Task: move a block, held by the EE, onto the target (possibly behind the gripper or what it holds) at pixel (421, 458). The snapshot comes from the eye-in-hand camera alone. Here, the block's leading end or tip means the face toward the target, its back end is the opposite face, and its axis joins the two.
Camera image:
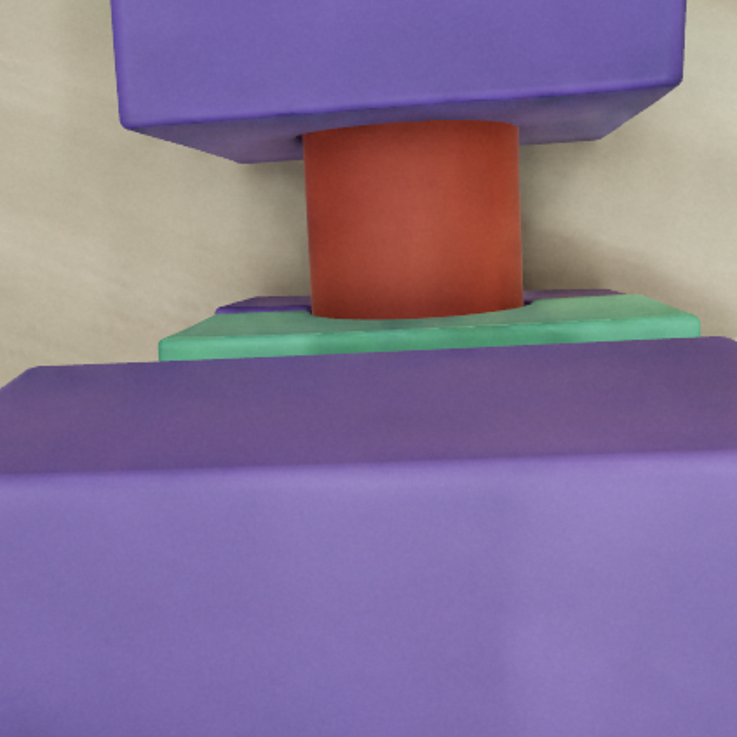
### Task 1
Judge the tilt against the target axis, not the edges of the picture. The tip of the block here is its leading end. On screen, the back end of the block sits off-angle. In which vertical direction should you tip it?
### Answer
Up

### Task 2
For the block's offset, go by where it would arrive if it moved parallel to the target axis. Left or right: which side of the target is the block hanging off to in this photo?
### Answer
left

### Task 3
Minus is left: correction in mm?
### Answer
4.8 mm

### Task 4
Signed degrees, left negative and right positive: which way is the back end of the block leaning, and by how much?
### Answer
+6°

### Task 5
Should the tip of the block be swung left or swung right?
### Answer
It should be swung right.
